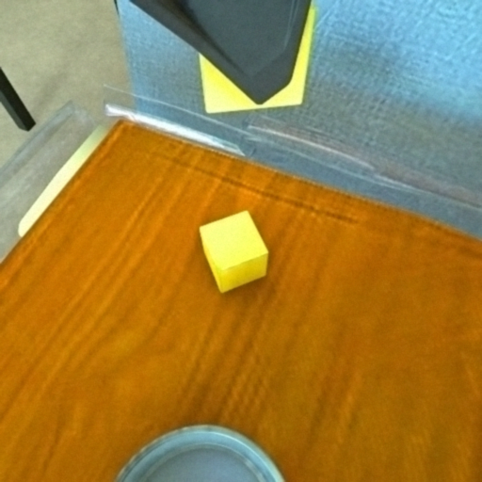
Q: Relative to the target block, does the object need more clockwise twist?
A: No.
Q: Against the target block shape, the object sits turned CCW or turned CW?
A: CW
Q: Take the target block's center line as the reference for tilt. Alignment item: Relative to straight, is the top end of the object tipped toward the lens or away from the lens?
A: The top end is tipped 4° away from the lens.
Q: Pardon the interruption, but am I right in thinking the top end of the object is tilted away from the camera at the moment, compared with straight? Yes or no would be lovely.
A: Yes
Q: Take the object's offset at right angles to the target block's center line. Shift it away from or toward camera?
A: Toward
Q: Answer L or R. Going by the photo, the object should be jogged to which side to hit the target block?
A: L
